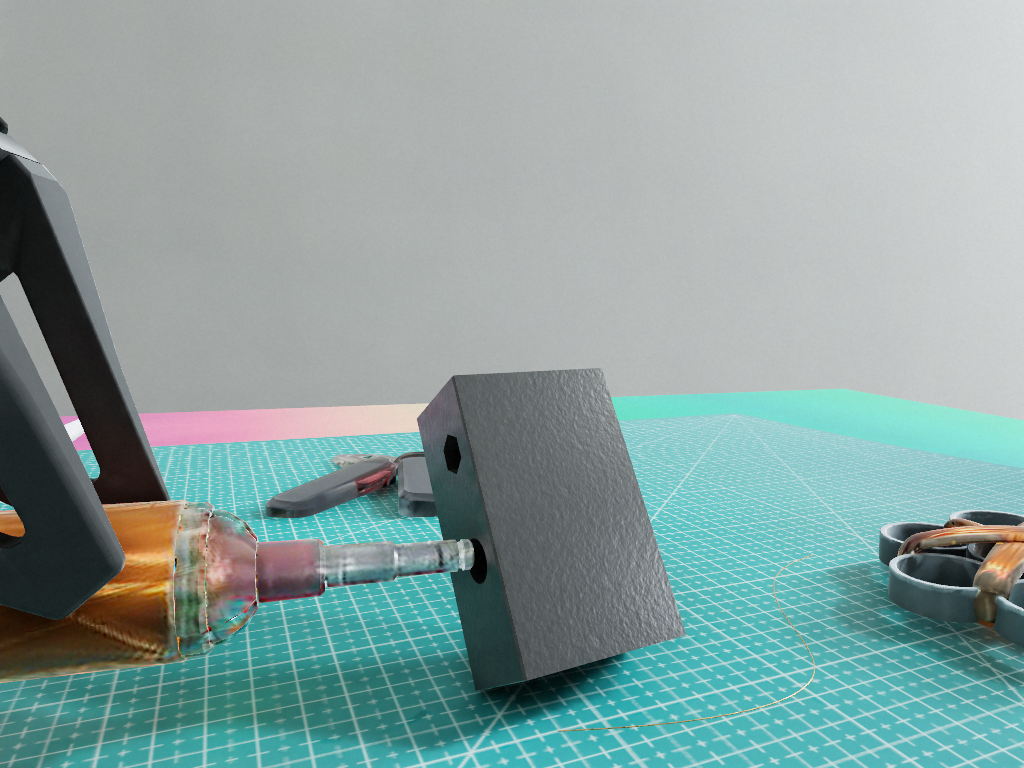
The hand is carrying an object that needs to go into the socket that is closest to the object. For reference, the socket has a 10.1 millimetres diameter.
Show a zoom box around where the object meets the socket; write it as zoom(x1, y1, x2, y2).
zoom(290, 440, 510, 660)
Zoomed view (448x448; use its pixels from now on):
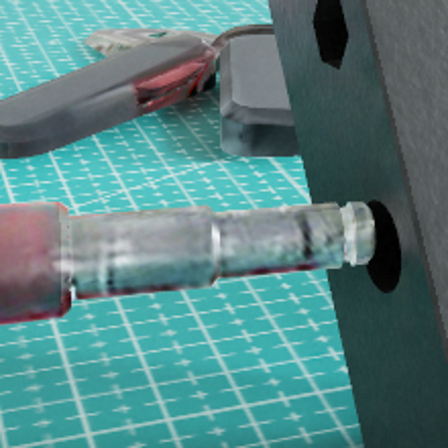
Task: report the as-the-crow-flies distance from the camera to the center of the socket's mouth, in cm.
17.0 cm
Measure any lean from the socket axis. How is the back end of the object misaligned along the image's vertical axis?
Tilted up
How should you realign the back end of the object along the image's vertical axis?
Tilt it down
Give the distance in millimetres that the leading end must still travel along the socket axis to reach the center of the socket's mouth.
1.3 mm
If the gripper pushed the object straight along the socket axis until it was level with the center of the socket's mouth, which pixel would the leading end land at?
(381, 230)
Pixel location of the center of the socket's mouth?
(380, 246)
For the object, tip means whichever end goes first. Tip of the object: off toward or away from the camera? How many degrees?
Toward, 12°
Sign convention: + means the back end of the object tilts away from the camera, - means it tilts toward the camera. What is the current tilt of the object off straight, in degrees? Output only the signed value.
+12
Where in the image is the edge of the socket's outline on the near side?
(399, 243)
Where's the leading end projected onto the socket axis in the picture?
(369, 248)
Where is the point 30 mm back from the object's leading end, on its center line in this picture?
(89, 256)
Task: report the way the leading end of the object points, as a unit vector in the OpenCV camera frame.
[0.96, -0.02, 0.27]
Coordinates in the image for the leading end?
(370, 232)
